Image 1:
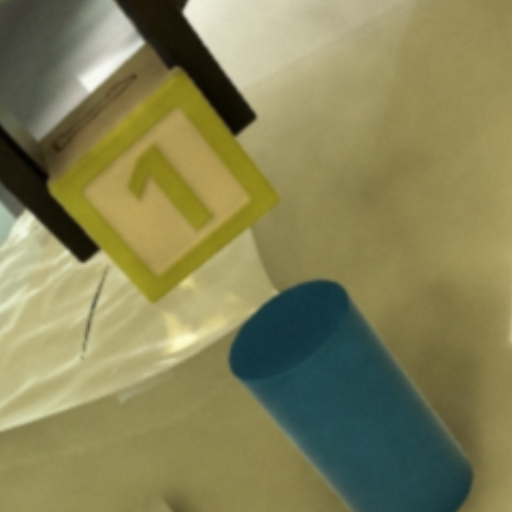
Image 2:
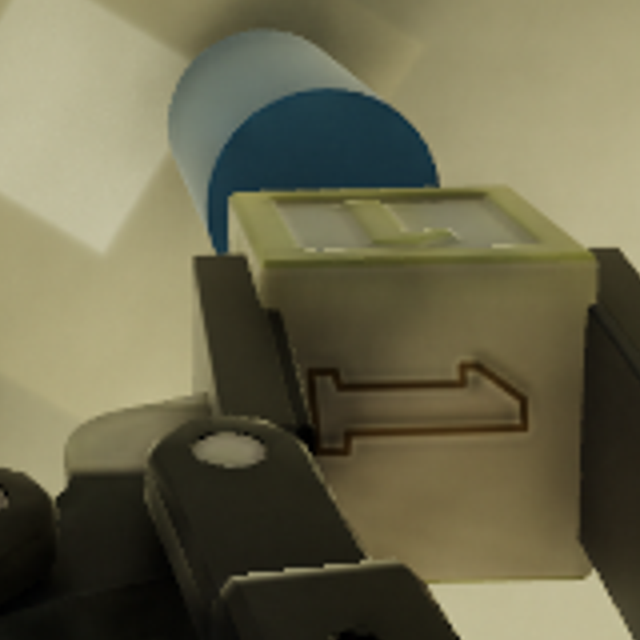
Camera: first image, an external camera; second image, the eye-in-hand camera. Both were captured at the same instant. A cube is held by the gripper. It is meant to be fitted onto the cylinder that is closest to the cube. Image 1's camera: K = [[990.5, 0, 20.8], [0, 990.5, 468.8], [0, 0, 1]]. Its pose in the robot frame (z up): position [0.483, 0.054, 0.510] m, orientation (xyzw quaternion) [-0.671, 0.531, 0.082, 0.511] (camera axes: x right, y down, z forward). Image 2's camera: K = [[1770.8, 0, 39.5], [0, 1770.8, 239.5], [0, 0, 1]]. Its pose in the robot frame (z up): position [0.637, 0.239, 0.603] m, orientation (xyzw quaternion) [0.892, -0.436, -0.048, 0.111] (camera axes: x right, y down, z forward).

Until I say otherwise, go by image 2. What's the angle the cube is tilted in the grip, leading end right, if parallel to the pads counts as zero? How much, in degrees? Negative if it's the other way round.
0.1
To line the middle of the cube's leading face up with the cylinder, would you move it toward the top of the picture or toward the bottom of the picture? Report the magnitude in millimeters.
Up, 5.7 mm
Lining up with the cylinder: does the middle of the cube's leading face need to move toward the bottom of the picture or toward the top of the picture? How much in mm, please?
Up, 5.7 mm
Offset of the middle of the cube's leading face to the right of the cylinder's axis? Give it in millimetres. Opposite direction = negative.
-0.5
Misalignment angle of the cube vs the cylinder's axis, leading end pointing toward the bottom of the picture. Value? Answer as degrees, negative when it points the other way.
1.6
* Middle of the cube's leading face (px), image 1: [198, 228]
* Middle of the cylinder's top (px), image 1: [284, 328]
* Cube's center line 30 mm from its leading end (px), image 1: [100, 110]
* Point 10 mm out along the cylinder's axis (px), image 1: [259, 297]
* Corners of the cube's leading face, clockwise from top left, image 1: [127, 251], [239, 155], [284, 201], [154, 308]
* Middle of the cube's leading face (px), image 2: [371, 329]
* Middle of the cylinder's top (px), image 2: [324, 206]
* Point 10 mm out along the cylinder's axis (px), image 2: [338, 224]
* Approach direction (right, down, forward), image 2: [-0.01, -0.24, 0.97]
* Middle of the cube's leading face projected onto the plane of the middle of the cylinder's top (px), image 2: [318, 251]
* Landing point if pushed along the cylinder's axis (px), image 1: [290, 342]
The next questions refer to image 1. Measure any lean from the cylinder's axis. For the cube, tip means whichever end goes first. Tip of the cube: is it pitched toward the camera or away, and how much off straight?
Toward, 1.7°
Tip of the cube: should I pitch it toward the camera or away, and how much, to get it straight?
Away, 1.7°
